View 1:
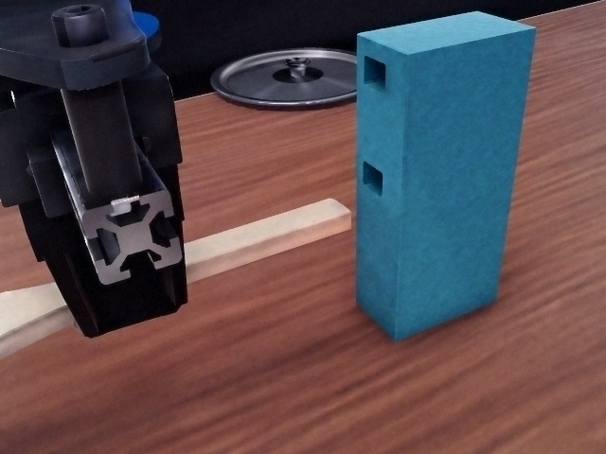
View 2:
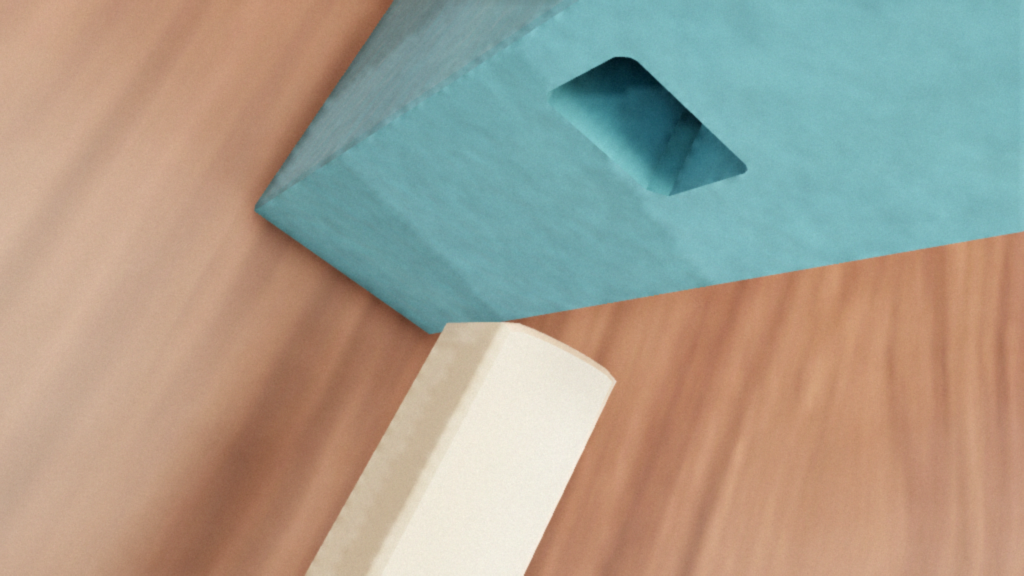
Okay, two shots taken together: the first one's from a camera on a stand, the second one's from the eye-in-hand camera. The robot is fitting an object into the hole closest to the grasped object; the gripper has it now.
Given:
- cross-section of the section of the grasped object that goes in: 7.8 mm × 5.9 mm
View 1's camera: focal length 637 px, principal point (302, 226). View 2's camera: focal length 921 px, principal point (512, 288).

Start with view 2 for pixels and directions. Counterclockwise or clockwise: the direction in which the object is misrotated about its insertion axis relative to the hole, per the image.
clockwise
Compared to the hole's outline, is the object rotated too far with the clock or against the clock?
with
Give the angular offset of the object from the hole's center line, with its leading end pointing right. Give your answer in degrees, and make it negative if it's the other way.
0.2
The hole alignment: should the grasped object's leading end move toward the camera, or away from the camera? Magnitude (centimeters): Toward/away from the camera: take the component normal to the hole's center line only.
Toward, 0.6 cm
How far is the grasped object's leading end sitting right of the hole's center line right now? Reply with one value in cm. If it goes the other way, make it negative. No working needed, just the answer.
0.0
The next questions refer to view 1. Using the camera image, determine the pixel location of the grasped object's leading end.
(344, 212)
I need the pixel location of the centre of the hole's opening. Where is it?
(372, 178)
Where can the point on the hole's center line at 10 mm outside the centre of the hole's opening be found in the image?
(337, 189)
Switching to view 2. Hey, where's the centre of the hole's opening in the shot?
(643, 132)
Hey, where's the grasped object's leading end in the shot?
(539, 337)
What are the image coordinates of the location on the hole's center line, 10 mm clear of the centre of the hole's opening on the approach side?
(562, 298)
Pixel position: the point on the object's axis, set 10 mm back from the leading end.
(451, 515)
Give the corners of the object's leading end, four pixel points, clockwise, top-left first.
(458, 299), (524, 294), (622, 376), (552, 373)
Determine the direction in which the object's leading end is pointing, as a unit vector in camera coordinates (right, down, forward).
[0.43, -0.82, 0.37]
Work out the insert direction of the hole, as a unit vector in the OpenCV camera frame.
[0.42, -0.82, 0.39]
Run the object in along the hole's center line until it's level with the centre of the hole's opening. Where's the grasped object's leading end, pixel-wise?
(613, 187)
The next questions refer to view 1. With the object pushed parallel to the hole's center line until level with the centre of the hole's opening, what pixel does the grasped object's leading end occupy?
(378, 202)
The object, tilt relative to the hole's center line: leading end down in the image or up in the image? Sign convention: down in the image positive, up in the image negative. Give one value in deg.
-0.6
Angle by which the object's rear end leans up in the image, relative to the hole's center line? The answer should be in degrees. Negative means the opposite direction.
-0.6
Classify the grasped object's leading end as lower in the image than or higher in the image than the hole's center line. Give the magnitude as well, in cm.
Lower, 0.6 cm
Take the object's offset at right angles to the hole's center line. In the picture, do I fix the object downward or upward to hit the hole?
Fix it upward in the picture.
